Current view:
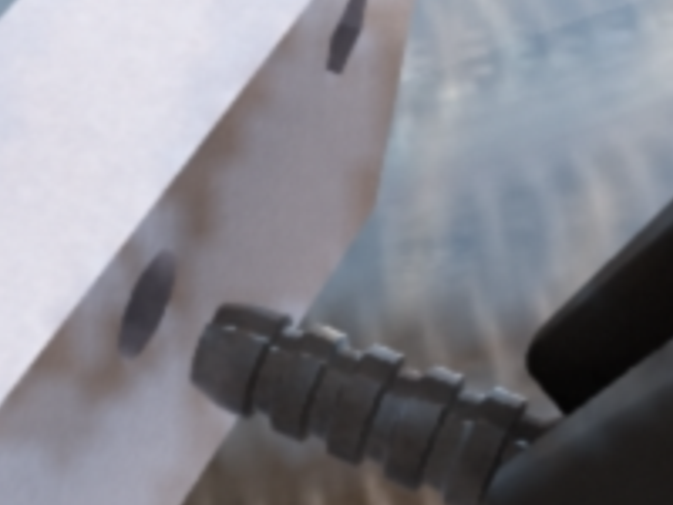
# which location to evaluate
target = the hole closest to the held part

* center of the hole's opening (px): (147, 305)
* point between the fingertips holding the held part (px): (562, 485)
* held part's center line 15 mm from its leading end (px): (387, 414)
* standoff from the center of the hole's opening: 7.2 mm
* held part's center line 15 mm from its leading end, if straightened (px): (386, 416)
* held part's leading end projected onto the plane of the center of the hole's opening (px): (127, 310)

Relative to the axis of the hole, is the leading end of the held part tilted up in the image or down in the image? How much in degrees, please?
0.6° down

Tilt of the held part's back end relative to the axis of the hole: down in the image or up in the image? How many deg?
0.6° up

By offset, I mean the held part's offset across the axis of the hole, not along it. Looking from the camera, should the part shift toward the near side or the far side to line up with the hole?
Far side

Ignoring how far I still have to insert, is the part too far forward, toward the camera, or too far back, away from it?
It's too far forward.
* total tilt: 0.7°
